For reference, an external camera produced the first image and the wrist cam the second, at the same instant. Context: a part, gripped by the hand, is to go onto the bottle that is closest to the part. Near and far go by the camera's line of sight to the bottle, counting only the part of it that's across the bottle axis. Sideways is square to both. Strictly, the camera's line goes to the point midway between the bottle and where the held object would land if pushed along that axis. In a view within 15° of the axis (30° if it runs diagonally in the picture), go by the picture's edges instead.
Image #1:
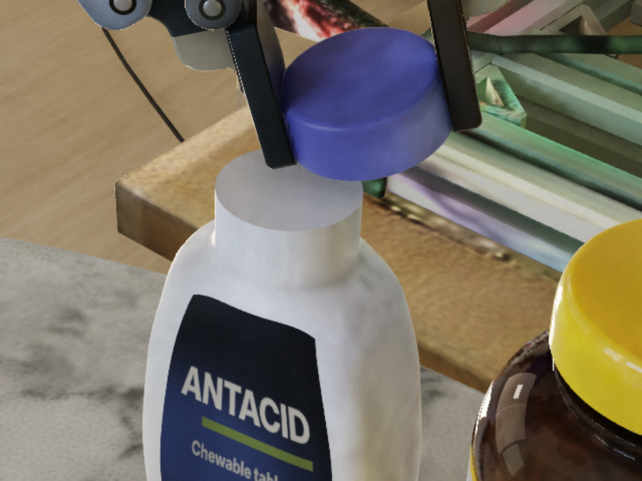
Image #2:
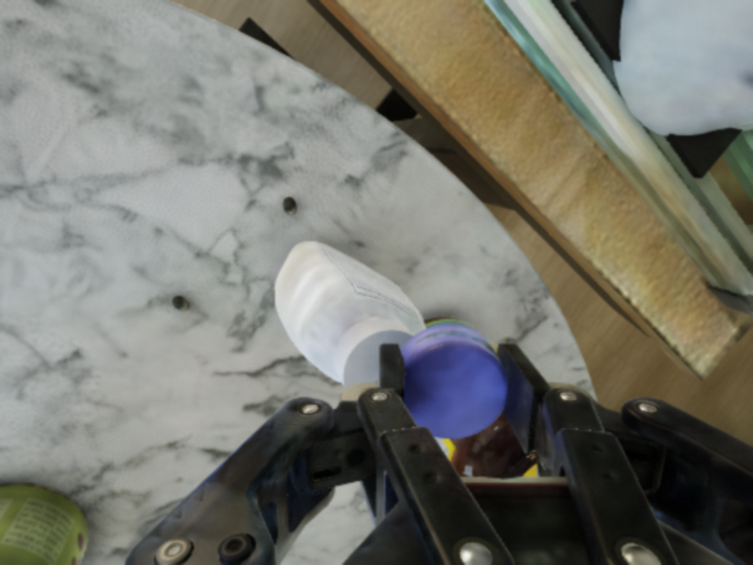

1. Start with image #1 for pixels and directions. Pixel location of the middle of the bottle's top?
[289, 186]
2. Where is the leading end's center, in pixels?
[371, 126]
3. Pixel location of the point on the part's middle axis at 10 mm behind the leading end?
[362, 92]
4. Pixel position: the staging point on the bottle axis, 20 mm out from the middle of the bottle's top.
[291, 113]
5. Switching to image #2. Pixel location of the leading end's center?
[446, 371]
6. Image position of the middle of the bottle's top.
[386, 371]
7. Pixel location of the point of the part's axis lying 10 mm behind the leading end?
[451, 387]
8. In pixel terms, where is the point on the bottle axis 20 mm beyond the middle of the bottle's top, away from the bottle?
[403, 397]
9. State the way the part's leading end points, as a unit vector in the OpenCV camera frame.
[-0.01, -0.38, 0.93]
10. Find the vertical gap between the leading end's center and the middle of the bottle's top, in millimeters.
14.3
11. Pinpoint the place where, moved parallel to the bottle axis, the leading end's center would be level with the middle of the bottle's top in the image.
[431, 355]
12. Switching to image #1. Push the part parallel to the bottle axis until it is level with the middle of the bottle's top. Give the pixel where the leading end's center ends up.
[368, 177]
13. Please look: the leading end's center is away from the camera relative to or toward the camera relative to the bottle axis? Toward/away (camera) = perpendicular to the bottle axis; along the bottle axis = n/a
Away
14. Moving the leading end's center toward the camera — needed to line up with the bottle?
Yes
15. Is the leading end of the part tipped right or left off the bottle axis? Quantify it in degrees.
14.7° right
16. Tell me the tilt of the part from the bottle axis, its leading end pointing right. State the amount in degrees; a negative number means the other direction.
14.7
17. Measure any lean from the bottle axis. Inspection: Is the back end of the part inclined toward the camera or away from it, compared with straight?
The back end is inclined 6.5° toward the camera.
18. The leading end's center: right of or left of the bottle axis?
Right
